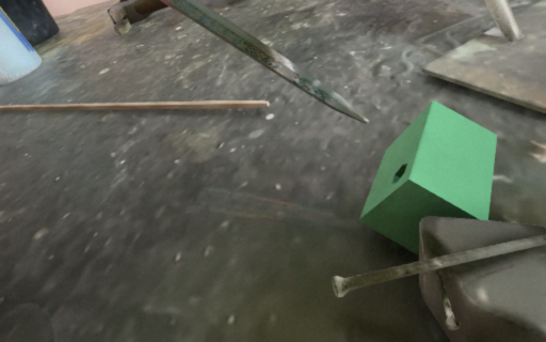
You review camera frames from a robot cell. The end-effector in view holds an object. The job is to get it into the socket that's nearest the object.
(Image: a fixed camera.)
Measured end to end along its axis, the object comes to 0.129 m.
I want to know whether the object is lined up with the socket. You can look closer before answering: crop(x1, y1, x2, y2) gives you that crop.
crop(260, 50, 450, 240)
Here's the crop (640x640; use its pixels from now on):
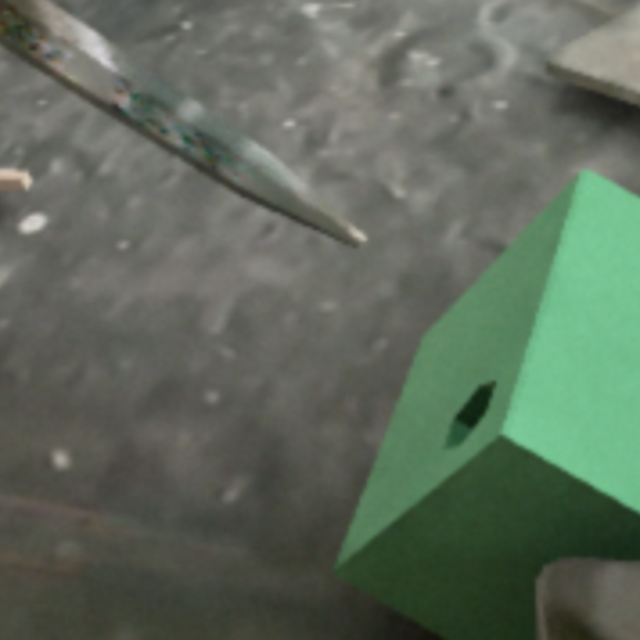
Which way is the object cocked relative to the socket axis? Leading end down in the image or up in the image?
Down
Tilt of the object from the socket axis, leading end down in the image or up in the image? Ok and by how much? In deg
Down, 4 degrees
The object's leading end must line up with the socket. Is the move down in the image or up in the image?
Down
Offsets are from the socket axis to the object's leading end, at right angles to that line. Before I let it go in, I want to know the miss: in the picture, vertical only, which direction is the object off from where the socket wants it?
Up
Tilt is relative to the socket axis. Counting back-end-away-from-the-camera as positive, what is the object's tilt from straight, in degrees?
5 degrees
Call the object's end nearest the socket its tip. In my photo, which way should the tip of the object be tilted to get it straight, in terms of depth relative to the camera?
Away from the camera
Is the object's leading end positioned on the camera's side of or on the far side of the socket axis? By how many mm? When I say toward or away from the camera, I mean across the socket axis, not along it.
Far side, 3.3 mm
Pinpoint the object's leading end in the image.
x=362, y=243
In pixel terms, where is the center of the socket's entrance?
x=469, y=415
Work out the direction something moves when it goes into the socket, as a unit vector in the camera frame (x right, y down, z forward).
[0.86, 0.50, -0.06]
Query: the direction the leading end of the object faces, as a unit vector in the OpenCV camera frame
[0.82, 0.57, -0.12]
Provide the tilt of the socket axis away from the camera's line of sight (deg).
75 degrees
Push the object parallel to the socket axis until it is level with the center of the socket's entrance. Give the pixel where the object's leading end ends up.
x=515, y=329
